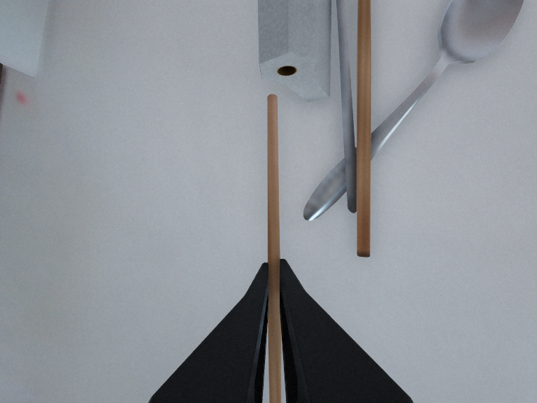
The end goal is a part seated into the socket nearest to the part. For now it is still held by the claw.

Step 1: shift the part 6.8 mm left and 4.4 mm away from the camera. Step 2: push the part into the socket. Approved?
Not yet. That move goes the wrong way. Swing the part's back end 6° towards the camera, pivoting on its leading end. Shift the part 6.8 mm right and 4.4 mm away from the camera. Then slide it straight in.
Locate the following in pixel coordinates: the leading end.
(272, 95)
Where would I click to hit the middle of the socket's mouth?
(286, 71)
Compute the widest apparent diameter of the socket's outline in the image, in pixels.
18 px
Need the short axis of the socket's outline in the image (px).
9 px
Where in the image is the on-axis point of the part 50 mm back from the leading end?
(273, 203)
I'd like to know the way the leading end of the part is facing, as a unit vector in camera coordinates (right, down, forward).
[-0.01, -0.98, -0.22]
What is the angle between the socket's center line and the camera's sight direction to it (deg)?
64°
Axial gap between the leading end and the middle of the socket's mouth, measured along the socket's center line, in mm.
11.9 mm
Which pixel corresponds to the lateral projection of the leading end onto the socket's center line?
(287, 98)
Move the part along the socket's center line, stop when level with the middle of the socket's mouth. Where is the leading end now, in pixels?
(271, 66)
